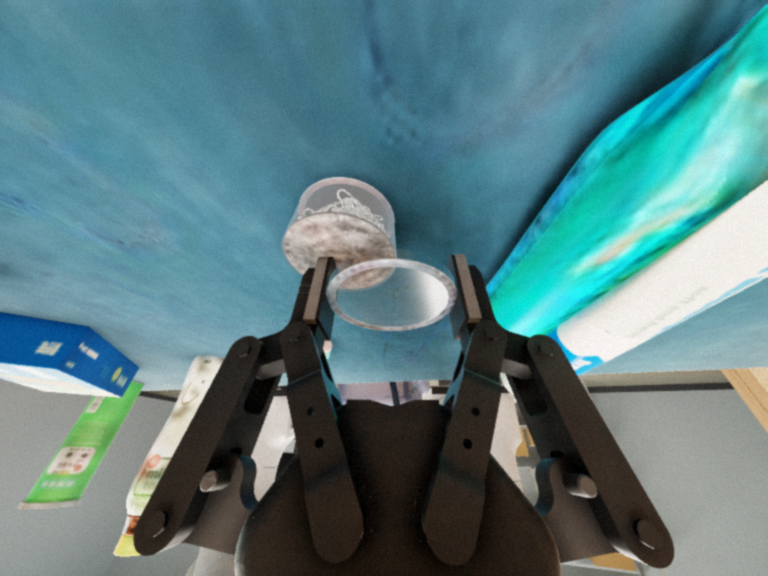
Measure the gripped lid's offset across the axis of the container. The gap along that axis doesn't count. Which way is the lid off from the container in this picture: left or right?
right
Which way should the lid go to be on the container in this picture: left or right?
left
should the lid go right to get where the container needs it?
no
